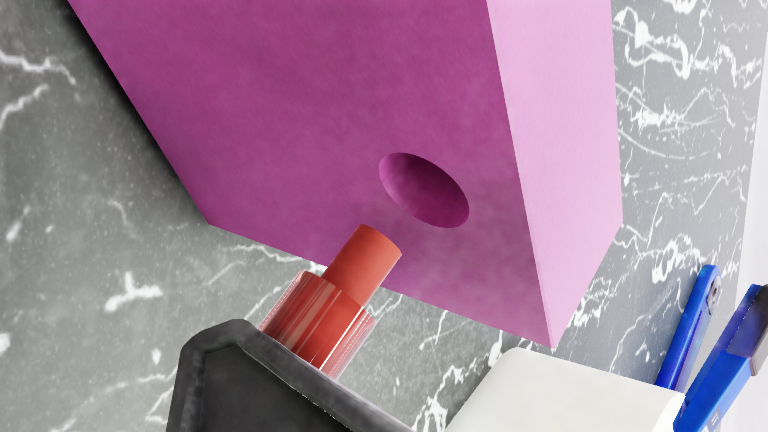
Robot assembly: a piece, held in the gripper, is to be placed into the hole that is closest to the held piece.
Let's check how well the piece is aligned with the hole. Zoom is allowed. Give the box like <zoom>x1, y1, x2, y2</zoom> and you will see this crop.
<zoom>180, 40, 570, 430</zoom>
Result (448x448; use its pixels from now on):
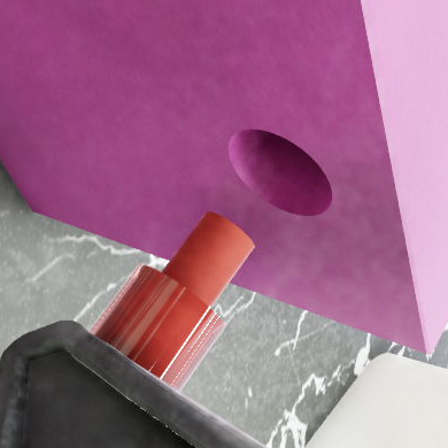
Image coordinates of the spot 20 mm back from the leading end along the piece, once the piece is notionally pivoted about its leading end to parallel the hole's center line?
[153, 333]
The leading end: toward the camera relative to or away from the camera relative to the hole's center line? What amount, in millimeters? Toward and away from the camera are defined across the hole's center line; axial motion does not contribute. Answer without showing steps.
Toward, 3.4 mm
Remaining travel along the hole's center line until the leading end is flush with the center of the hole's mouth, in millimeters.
15.1 mm
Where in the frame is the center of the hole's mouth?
[279, 174]
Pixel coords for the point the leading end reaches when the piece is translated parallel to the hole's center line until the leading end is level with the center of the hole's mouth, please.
[280, 160]
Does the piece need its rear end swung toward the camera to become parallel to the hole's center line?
Yes
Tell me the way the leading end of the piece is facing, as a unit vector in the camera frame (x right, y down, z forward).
[0.57, -0.78, 0.26]
